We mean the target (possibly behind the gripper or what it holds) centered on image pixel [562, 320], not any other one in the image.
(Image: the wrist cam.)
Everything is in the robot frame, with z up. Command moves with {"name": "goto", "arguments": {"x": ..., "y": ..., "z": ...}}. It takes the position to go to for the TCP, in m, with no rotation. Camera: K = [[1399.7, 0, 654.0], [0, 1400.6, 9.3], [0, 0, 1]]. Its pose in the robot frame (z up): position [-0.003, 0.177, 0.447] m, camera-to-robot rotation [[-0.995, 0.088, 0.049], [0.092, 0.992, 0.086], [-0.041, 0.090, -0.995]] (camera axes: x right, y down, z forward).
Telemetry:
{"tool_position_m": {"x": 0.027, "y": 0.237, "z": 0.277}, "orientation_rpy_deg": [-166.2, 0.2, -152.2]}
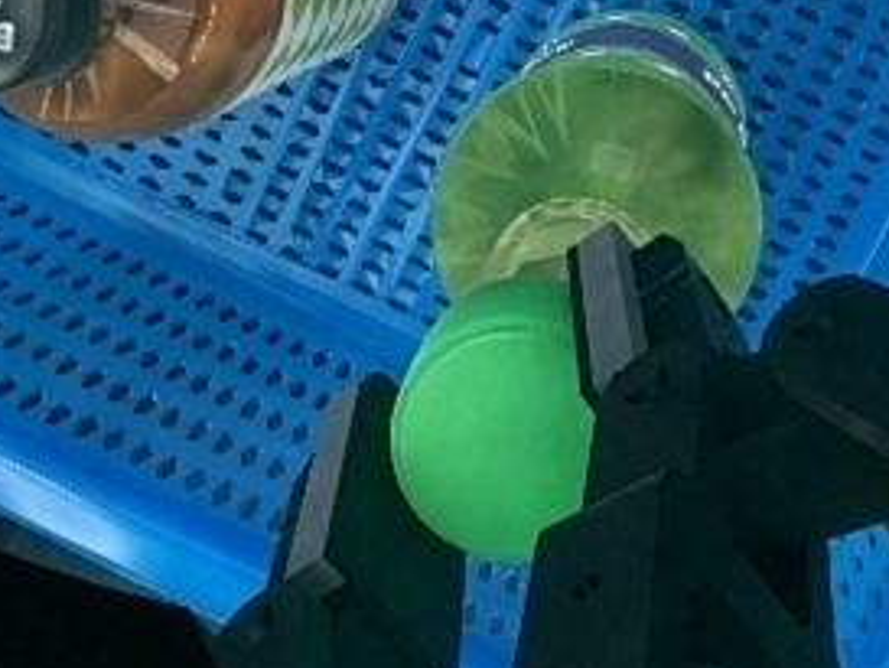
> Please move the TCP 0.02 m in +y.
{"name": "goto", "arguments": {"x": 0.027, "y": 0.257, "z": 0.277}}
